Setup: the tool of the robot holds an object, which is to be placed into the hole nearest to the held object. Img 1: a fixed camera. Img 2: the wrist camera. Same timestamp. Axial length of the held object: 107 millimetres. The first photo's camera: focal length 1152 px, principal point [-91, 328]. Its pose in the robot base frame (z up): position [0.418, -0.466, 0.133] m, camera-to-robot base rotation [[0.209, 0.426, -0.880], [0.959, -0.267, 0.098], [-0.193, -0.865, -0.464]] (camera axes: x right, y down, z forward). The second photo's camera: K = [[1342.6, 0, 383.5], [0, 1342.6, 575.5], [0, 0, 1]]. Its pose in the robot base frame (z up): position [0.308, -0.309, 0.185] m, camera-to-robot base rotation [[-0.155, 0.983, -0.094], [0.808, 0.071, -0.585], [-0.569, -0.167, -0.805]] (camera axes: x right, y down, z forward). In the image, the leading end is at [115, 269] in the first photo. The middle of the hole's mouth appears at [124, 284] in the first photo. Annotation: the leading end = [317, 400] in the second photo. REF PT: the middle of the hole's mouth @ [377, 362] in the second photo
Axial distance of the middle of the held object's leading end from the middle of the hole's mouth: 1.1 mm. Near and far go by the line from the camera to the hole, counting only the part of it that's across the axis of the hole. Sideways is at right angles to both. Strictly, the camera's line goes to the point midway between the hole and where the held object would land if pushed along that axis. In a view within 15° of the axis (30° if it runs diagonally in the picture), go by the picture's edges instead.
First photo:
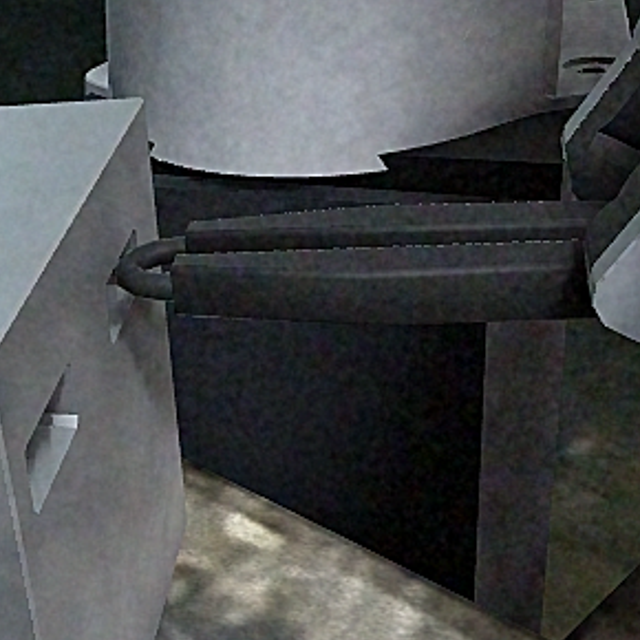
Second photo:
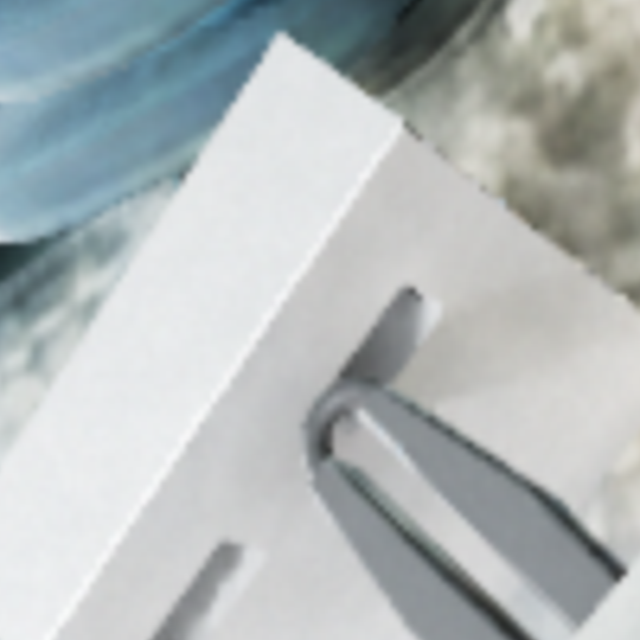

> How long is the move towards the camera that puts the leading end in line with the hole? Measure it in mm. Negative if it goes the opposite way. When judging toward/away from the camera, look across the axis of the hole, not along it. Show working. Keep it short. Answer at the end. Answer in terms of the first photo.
The first photo: leading end at [115, 269], hole at [124, 284]
The second photo: leading end at [317, 400], hole at [377, 362]
Let g be the gap along the axis, d the offset away from the first photo's camera, and s the offset downward in the first photo
s ≈ -2.4 mm
In the first photo it looks -1.3 mm out along the axis: 0.97 g + 0.24 d = -1.3
In the second photo it looks 8.7 mm across the axis (down is positive): -0.95 d + 0.31 s = 8.7
Solving: g = 1.1 mm, d = -9.9 mm
=> -9.9

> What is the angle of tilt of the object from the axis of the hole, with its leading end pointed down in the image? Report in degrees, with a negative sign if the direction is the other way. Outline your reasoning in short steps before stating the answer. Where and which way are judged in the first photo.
Leading end at [115, 269]
50 mm back along its center line: [495, 259]
If it were straight, that would be at [495, 267]
The difference has a component of 7.6 px up in the image
At about 7.75 px/mm, that's 7.6 / 7.75 = 1.0 mm
Its rear end leans asin(1.0 / 50) = 1° that way, so its leading end points down in the image
=> 1

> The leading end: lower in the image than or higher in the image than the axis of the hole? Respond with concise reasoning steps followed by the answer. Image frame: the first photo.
Leading end at [115, 269], hole at [124, 284]
Gap along the axis ≈ 1.1 mm
Pushed straight in, it lands at [107, 269]
Its miss has a component of 15.5 px up in the image
Scale that way ≈ 6.59 px/mm
Offset = 15.5 / 6.59 = 2.4 mm
=> higher
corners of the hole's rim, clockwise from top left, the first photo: [135, 225], [141, 282], [112, 348], [104, 287]
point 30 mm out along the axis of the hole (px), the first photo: [328, 284]
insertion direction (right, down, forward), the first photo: [-0.91, -0.02, 0.41]
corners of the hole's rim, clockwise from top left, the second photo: [403, 281], [446, 308], [353, 437], [306, 417]
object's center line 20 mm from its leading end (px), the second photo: [408, 490]
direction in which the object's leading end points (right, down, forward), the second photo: [-0.57, -0.61, 0.56]
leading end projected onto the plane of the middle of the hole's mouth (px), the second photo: [312, 395]

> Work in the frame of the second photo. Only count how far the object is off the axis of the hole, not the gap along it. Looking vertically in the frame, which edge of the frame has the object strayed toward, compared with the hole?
The bottom edge

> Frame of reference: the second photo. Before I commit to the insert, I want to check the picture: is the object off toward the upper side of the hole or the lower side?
It's off toward the lower side in the picture.
